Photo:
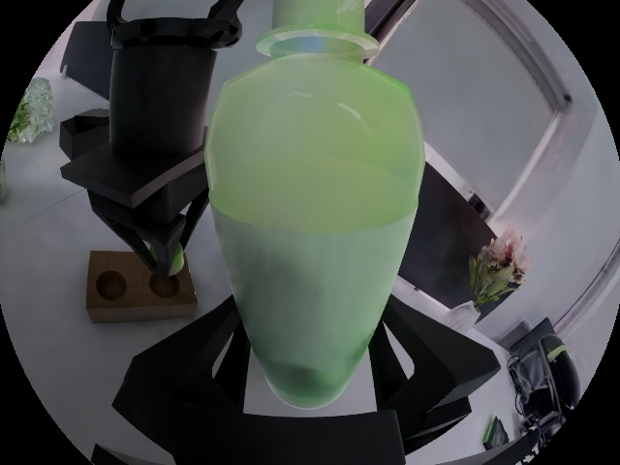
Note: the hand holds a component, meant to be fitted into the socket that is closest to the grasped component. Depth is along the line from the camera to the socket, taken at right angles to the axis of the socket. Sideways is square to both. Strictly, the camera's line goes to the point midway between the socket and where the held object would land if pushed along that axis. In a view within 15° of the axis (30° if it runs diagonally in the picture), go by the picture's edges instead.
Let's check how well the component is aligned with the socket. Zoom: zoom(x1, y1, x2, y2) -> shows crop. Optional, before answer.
zoom(130, 230, 230, 330)
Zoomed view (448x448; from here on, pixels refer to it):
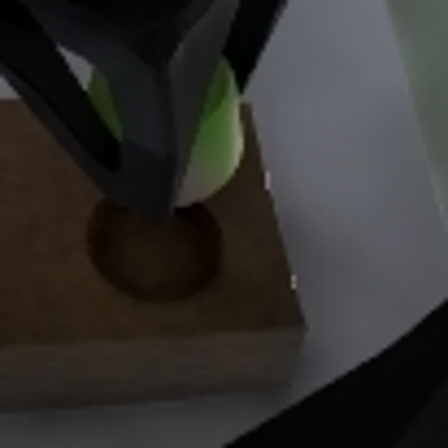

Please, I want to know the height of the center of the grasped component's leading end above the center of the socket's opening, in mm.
28.1 mm

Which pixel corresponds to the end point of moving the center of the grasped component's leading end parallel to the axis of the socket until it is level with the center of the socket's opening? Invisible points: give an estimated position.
[157, 229]

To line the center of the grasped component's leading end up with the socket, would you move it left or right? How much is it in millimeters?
left, 0.3 mm

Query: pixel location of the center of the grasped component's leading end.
[167, 146]

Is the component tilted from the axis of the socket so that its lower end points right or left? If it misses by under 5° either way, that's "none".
right

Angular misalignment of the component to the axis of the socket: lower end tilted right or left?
right

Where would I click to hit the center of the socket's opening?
[155, 240]

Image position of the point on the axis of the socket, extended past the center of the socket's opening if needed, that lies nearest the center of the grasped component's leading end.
[165, 156]

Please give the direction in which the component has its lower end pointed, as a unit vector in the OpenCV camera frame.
[-0.33, 0.75, 0.57]

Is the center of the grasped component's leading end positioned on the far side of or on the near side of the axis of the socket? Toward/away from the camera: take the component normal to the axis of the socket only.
far side
